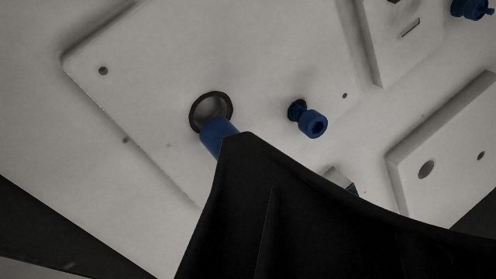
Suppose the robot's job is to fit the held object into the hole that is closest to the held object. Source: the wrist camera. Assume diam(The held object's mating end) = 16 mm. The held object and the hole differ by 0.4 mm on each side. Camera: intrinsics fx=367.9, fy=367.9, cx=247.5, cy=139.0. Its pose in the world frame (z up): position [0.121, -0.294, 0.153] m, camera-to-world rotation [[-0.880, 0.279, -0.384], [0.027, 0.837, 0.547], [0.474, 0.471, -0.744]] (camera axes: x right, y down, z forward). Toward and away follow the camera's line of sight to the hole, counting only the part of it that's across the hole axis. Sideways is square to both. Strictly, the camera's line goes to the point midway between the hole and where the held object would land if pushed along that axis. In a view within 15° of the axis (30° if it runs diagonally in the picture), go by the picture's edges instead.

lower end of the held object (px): [214, 131]
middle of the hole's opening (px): [211, 113]
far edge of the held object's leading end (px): [223, 140]
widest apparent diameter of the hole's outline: 38 px
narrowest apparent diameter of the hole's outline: 31 px
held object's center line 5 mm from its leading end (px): [219, 136]
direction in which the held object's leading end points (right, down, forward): [-0.52, -0.50, 0.69]
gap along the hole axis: 4.1 mm
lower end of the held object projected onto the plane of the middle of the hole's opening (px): [211, 127]
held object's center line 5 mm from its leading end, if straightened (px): [219, 136]
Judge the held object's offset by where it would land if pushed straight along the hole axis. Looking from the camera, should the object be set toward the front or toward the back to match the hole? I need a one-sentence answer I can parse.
It should be set toward the front.
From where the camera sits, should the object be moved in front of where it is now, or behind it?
in front
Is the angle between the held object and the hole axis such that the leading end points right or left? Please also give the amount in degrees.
1° left
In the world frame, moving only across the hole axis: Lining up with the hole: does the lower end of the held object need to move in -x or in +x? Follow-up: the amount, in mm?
0.7 mm -x
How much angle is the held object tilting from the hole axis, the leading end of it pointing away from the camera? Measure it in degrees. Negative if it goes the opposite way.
-4
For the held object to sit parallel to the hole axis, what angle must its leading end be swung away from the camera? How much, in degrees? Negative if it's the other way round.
4
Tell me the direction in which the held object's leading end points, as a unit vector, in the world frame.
[0.05, -0.06, -1.00]
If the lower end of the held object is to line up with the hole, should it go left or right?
right
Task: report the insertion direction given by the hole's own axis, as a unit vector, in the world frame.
[0.00, 0.00, -1.00]
